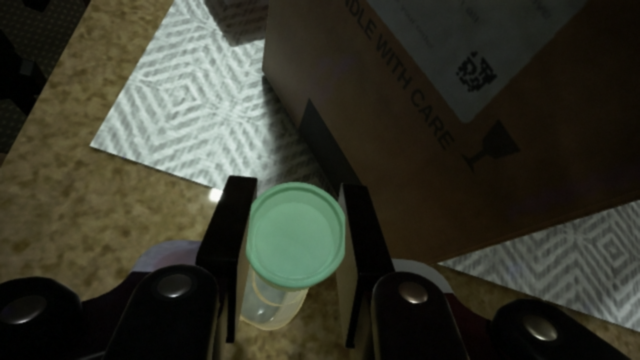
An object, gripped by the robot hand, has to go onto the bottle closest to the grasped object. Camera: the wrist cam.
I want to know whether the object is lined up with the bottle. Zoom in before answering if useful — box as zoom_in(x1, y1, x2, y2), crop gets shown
zoom_in(210, 190, 370, 350)
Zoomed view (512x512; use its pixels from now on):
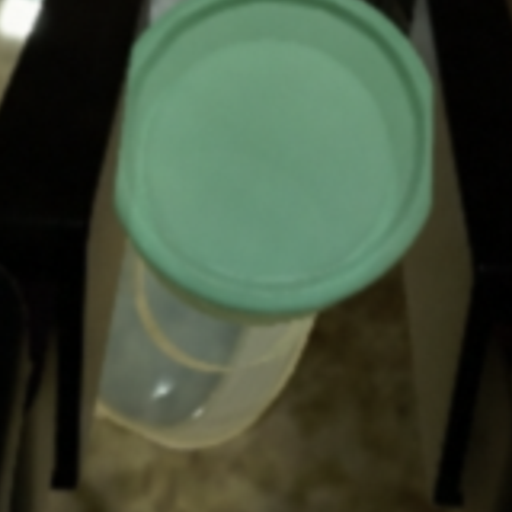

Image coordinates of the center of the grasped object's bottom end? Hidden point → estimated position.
[261, 182]

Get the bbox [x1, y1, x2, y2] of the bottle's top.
[142, 180, 324, 368]

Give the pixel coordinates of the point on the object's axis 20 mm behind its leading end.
[275, 135]

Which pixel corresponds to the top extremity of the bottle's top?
[238, 178]

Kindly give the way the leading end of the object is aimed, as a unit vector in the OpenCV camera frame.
[-0.12, 0.34, 0.93]

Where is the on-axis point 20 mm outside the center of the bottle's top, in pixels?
[266, 248]

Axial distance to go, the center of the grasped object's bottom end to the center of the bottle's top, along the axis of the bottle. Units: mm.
Hard to tell when looking along the axis: probably 12 to 26 mm. A look from the side would settle it.

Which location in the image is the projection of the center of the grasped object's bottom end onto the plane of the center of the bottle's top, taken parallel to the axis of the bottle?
[229, 217]

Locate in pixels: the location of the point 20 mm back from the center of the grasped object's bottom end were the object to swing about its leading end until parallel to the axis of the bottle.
[306, 134]

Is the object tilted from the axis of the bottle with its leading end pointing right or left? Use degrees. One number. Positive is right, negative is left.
6

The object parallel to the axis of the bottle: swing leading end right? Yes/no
no

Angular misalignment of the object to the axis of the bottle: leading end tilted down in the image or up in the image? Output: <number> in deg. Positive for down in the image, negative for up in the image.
-1

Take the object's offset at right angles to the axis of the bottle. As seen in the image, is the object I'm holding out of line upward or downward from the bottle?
upward

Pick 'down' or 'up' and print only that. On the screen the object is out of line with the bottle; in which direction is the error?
up
